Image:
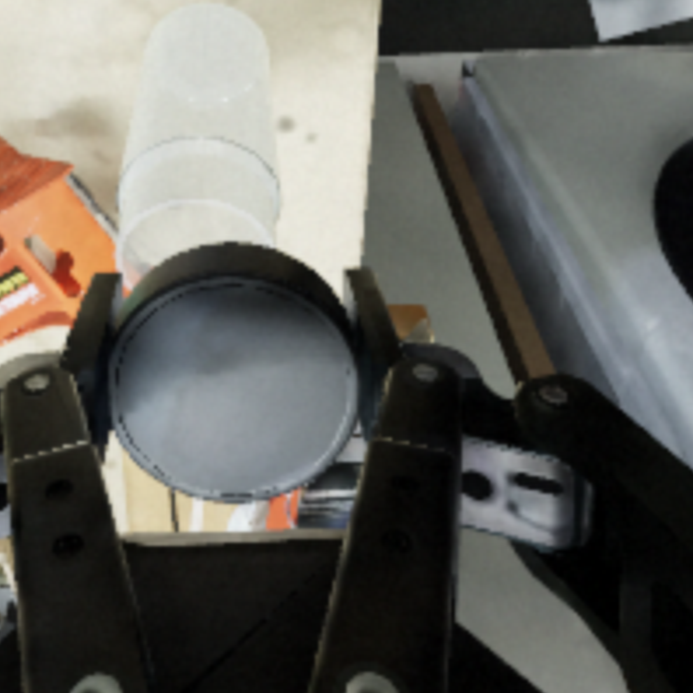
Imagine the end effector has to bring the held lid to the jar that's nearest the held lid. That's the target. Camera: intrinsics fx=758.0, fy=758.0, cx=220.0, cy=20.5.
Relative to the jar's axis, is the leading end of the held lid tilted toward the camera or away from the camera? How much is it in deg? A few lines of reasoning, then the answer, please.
Leading end at (232, 354)
10 mm back along its center line: (232, 385)
If it were straight, that would be at (233, 397)
The difference has a component of 10.0 px toward the camera
At about 3.34 px/mm, that's 10.0 / 3.34 = 3.0 mm
Its rear end leans asin(3.0 / 10) = 17° that way, so its leading end points away from the camera
So: Away, 17 deg
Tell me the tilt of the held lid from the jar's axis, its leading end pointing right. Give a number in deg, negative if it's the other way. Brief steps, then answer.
Leading end at (232, 354)
10 mm back along its center line: (232, 385)
If it were straight, that would be at (233, 397)
The difference has a component of 0.8 px left
At about 5.1 px/mm, that's 0.8 / 5.1 = 0.2 mm
Its rear end leans asin(0.2 / 10) = 1° that way, so its leading end points right
So: 1
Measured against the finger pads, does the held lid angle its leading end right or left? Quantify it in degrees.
Right, 1 deg
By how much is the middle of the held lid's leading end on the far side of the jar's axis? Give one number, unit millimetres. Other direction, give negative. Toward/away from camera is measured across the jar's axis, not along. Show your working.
Leading end at (232, 354), jar at (195, 260)
Gap along the axis ≈ 33.2 mm
Pushed straight on, it lands at (232, 238)
Its miss has a component of 22.8 px toward the camera
Scale that way ≈ 2.97 px/mm
Offset = 22.8 / 2.97 = 7.7 mm
So: -7.7
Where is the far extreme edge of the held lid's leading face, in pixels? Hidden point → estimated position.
(228, 461)
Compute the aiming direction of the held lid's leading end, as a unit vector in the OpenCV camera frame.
[0.02, -0.18, 0.98]
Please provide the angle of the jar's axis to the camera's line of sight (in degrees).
46 deg
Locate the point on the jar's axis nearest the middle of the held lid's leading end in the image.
(189, 377)
